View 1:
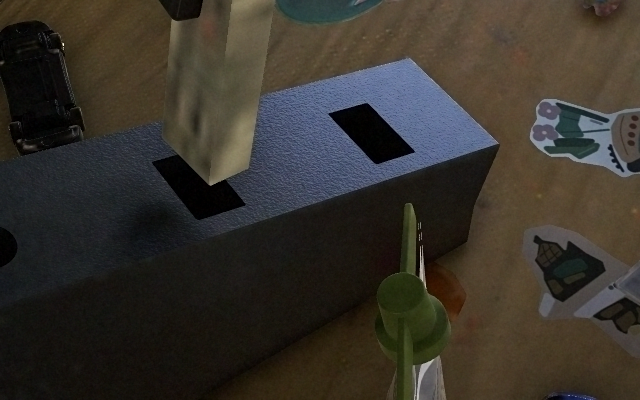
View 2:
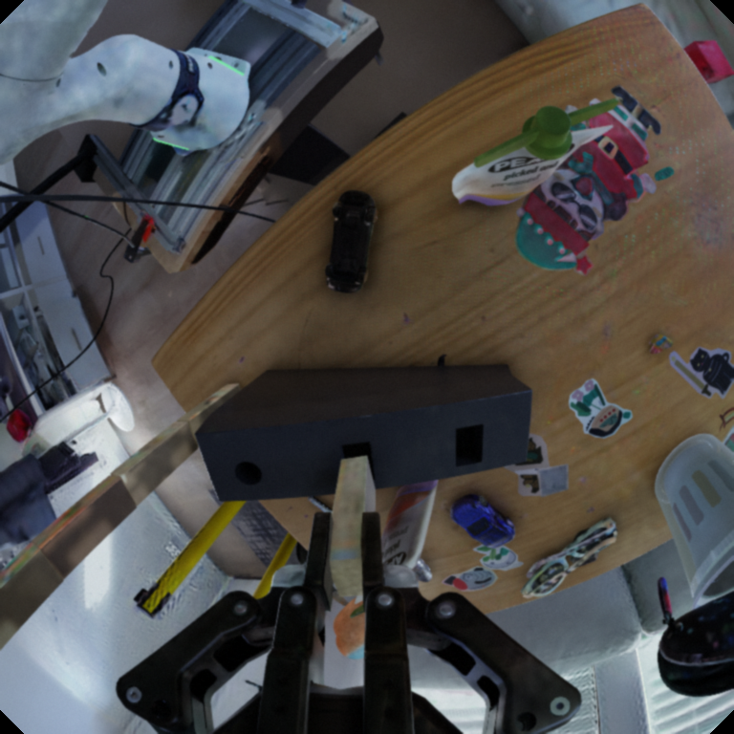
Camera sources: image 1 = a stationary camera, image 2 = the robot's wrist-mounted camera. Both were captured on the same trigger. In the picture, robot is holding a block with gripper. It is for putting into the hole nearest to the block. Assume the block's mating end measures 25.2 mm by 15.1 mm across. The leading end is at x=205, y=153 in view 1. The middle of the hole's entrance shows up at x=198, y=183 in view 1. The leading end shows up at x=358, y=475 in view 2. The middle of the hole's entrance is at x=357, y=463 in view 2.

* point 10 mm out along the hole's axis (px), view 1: x=203, y=159
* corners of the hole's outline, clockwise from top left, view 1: x=150, y=161, x=199, y=148, x=246, y=205, x=197, y=220
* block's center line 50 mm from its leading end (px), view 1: x=219, y=18
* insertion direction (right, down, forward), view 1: [-0.23, 0.72, 0.66]
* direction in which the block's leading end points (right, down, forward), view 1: [-0.15, 0.70, 0.70]
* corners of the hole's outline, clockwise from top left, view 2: x=339, y=445, x=370, y=441, x=375, y=479, x=346, y=483
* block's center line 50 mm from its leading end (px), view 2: x=353, y=536
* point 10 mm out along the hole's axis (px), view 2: x=358, y=472
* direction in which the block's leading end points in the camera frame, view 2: [0.03, -0.29, 0.96]
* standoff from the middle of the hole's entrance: 13 mm
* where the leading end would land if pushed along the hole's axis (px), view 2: x=357, y=463
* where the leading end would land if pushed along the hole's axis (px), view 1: x=198, y=183
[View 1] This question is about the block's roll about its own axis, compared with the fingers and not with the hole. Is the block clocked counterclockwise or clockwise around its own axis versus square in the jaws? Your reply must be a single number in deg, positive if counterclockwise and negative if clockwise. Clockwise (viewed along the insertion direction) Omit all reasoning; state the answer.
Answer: 10
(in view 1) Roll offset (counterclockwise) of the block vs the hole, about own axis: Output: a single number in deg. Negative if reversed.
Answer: 5
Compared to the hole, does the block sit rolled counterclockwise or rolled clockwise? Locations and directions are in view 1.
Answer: counterclockwise
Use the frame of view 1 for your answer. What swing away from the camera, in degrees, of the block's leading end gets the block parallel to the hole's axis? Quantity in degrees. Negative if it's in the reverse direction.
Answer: -3
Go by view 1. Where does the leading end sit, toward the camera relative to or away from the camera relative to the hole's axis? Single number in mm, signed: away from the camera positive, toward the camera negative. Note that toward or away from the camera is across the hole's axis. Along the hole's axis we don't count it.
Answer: 0
